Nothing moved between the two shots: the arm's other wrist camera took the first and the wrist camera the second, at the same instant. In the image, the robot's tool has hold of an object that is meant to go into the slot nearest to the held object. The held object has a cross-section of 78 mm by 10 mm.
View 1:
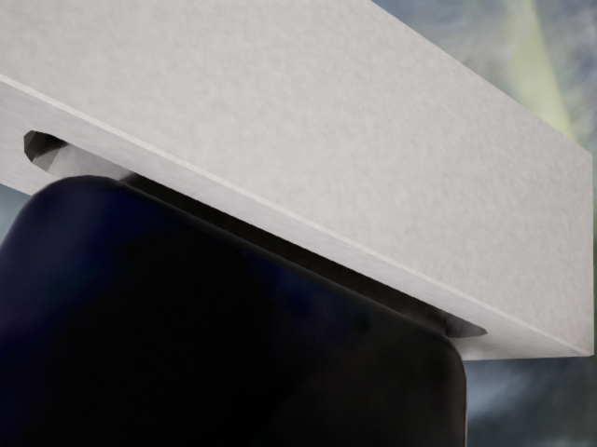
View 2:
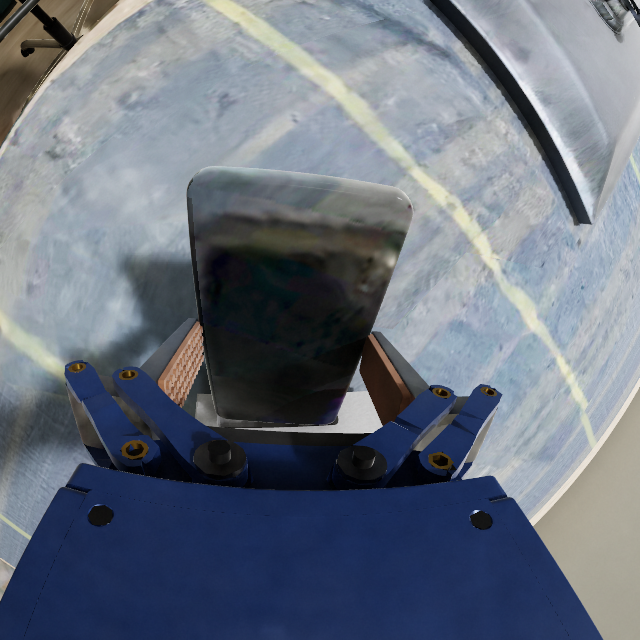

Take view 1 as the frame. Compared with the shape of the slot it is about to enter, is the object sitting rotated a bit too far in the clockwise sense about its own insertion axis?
Yes

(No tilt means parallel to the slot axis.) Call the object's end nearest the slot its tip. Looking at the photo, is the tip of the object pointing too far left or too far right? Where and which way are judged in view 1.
It's pointing too far left.

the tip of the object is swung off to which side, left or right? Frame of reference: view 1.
left

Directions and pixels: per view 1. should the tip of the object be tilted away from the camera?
no

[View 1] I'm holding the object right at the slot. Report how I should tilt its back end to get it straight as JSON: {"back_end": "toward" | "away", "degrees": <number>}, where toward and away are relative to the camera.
{"back_end": "away", "degrees": 4}

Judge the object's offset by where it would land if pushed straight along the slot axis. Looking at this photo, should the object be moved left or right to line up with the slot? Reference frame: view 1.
It should be moved left.

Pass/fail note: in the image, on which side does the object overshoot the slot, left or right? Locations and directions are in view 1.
Right
